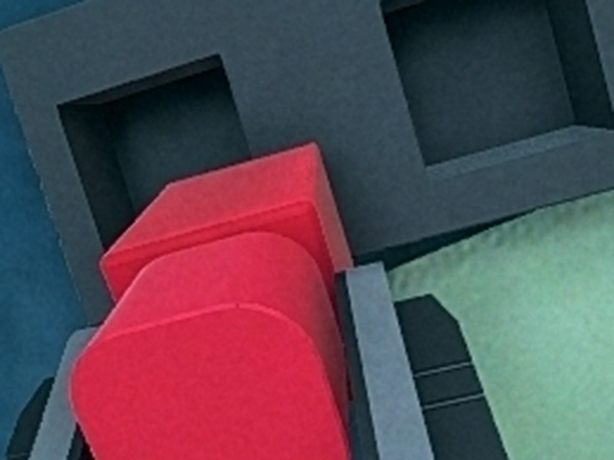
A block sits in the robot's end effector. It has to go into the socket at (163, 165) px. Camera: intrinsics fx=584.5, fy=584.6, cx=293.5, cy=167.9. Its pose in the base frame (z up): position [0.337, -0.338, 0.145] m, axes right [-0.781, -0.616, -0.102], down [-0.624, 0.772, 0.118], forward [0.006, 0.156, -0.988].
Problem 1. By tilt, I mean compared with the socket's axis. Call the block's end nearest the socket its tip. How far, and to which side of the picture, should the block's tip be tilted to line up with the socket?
3° to the right

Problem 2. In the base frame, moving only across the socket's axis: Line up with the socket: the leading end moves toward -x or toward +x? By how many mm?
+x, 25.7 mm

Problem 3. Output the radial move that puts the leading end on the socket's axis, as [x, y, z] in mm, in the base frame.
[25.7, 2.9, 0.0]

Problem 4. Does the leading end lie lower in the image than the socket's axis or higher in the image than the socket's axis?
Lower

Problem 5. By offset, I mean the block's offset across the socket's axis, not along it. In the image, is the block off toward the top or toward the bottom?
Bottom

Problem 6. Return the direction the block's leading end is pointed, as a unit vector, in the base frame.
[0.13, -0.08, -0.99]

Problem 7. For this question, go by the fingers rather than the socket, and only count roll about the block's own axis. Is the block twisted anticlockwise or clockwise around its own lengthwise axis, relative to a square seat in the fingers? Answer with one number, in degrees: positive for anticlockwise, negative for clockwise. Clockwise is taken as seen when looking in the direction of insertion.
1

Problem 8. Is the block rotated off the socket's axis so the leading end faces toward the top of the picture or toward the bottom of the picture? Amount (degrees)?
Up, 8°

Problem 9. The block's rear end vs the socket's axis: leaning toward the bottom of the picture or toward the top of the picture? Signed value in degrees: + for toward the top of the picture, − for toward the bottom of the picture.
-8

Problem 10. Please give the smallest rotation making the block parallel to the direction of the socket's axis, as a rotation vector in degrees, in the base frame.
[5, 7, 0]

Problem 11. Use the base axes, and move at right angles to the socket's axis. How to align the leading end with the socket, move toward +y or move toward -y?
+y
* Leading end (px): (264, 235)
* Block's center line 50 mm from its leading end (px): (222, 387)
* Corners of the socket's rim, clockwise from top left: (55, 105), (219, 52), (272, 225), (110, 270)
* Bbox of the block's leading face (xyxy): [165, 141, 359, 320]
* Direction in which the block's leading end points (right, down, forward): [0.05, -0.26, 0.97]
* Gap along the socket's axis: 4.1 mm
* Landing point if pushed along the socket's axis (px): (267, 230)
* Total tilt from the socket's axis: 9°
